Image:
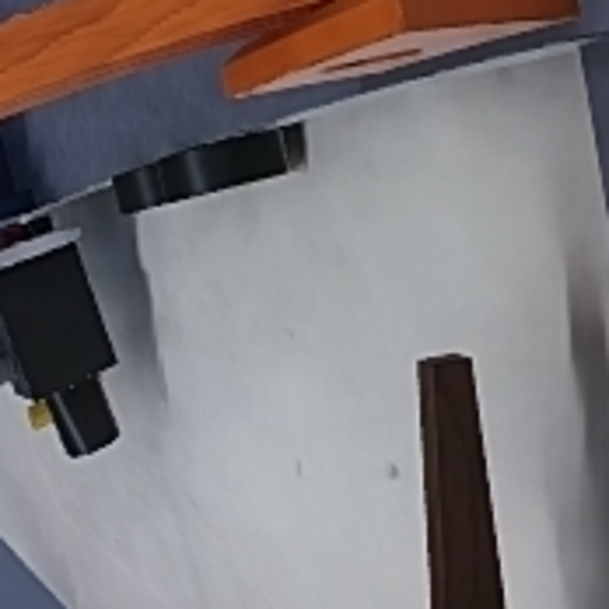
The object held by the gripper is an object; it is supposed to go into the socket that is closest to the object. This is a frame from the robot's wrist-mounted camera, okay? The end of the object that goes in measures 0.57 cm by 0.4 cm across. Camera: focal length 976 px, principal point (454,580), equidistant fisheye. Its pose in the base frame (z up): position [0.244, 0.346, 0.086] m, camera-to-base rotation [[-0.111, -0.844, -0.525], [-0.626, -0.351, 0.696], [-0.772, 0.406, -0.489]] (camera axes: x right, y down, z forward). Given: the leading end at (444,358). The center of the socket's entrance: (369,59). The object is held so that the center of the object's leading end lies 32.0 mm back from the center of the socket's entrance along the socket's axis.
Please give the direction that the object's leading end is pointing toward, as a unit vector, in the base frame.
[0.99, 0.09, -0.10]

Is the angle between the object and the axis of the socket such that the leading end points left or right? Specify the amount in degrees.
right, 7 degrees

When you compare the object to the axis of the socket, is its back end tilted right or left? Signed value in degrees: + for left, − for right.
7

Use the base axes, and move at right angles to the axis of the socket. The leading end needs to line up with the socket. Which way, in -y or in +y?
-y

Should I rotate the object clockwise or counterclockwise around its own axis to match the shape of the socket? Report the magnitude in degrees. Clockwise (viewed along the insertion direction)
Can't tell exactly from this view: probably between 13 degrees counterclockwise and 43 degrees counterclockwise. I'd look again from closer, or from another side.

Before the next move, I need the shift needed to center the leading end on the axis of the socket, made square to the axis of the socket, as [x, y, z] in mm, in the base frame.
[0.1, -0.9, 1.4]

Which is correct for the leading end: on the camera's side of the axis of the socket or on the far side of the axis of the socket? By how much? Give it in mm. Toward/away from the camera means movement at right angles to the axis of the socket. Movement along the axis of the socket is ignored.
Unclear from this view: somewhere between 1 mm to the camera's side and 16 mm to the far side. A closer look or another angle would help.

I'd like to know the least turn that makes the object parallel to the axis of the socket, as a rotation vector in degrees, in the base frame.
[1, -6, 3]

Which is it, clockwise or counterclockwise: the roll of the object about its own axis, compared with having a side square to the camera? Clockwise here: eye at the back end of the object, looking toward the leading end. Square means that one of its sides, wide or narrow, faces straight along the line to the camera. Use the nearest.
clockwise
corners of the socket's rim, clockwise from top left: (322,68), (413,47), (415,51), (328,71)
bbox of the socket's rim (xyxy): [322, 47, 415, 71]
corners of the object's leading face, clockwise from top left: (414,359), (456,351), (473,356), (430,364)
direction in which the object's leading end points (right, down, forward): [-0.09, -0.91, -0.41]
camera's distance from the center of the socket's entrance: 10.0 cm
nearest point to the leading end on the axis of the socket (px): (438,362)
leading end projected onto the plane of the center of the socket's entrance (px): (376,59)
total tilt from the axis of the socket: 7 degrees
